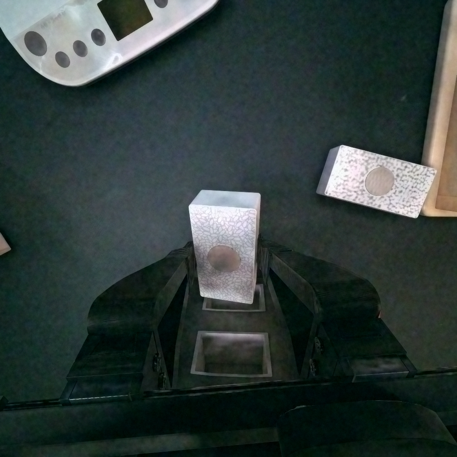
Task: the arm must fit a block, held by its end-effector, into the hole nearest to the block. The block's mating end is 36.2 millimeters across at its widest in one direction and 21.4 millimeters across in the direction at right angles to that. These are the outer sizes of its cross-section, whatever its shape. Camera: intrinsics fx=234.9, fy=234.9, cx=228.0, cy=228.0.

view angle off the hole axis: 43°
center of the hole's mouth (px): [234, 296]
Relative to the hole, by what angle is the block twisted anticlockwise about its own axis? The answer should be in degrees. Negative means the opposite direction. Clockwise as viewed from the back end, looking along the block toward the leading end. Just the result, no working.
-9
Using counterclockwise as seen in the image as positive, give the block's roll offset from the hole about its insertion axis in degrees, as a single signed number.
-9
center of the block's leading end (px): [229, 289]
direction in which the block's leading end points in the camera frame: [0.03, 0.85, 0.53]
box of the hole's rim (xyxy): [205, 284, 262, 310]
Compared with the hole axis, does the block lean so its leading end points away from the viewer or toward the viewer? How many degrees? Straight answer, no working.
away, 1°
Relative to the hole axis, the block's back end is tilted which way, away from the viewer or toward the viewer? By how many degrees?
toward, 1°
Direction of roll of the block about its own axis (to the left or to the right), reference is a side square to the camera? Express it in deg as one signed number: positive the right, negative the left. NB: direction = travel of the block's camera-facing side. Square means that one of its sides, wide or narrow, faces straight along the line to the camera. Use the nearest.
-14
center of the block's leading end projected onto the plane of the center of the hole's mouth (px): [229, 293]
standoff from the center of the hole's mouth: 4 mm
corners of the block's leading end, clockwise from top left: [209, 276], [256, 282], [252, 304], [200, 297]
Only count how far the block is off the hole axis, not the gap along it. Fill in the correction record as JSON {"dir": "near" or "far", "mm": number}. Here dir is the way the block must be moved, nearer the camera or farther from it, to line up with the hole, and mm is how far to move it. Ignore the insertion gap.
{"dir": "near", "mm": 3}
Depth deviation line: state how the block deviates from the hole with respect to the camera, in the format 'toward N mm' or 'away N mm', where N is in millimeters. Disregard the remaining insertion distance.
away 3 mm
